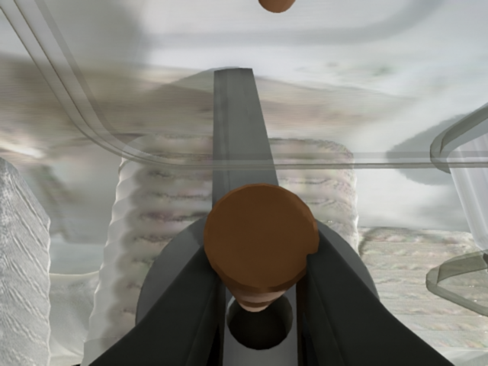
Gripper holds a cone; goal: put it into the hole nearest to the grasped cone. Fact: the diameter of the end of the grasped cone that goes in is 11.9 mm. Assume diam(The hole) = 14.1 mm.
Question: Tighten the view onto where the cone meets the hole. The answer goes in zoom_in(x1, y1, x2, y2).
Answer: zoom_in(120, 126, 360, 366)
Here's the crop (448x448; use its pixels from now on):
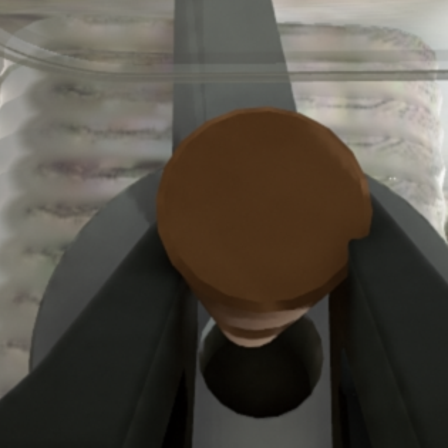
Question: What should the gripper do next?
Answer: Swing the cone's tail end 3° further from the camera, pivoting on its leading end. Move the cone 1.7 mm to the right and 4.1 mm nearer to the camera. Then slide it straight in.
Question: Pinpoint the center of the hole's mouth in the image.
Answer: (260, 354)
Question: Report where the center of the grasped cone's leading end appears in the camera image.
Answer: (250, 315)
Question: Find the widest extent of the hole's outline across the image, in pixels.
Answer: 126
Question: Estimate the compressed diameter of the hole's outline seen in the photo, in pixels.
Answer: 122
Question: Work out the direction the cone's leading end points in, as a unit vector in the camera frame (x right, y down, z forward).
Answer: [-0.01, 0.41, 0.91]
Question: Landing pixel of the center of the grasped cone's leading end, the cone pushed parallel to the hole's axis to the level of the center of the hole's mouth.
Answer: (250, 317)
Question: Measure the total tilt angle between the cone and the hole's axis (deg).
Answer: 3
